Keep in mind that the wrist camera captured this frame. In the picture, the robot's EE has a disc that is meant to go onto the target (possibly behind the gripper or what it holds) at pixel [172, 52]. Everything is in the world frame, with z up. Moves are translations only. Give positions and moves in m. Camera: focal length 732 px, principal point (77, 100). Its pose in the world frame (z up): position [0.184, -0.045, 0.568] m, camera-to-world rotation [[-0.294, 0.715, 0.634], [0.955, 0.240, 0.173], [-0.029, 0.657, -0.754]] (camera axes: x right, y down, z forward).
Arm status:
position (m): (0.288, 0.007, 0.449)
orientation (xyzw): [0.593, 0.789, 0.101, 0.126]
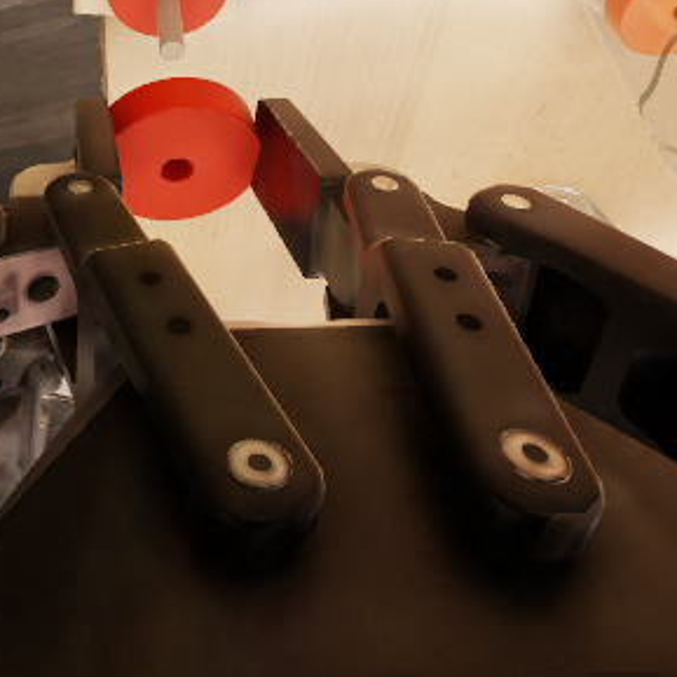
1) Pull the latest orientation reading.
[0.593, 0.789, 0.101, 0.126]
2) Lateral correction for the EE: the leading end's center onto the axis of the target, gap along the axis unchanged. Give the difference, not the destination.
(0.000, 0.002, 0.000)
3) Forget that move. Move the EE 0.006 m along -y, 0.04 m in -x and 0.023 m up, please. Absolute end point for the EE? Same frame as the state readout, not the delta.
(0.248, 0.001, 0.472)
